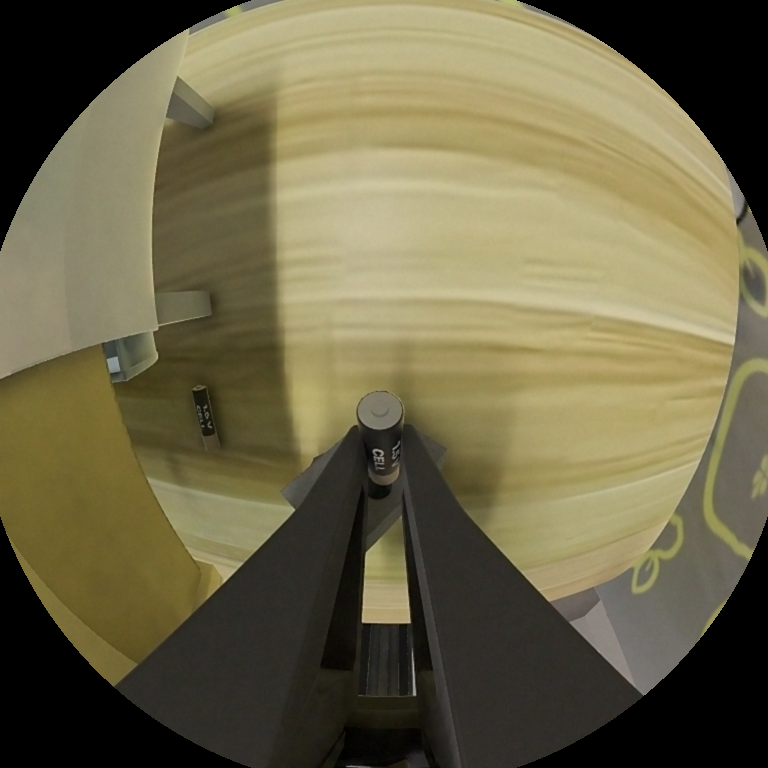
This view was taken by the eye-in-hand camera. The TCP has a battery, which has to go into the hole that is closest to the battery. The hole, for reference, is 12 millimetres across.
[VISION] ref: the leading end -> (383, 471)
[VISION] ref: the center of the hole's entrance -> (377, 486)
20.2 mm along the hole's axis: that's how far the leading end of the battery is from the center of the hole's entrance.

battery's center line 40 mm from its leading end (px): (380, 417)
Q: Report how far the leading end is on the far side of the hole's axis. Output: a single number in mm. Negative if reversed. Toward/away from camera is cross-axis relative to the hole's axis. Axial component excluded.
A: -3.9
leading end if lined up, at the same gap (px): (373, 463)
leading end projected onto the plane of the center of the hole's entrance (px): (386, 493)
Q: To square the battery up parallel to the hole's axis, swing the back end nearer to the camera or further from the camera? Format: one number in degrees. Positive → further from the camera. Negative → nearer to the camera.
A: +11
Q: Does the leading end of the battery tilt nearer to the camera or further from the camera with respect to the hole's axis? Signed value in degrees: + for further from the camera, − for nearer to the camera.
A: +11
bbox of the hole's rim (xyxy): [363, 474, 392, 499]
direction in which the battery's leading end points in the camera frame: [0.02, 0.58, 0.82]
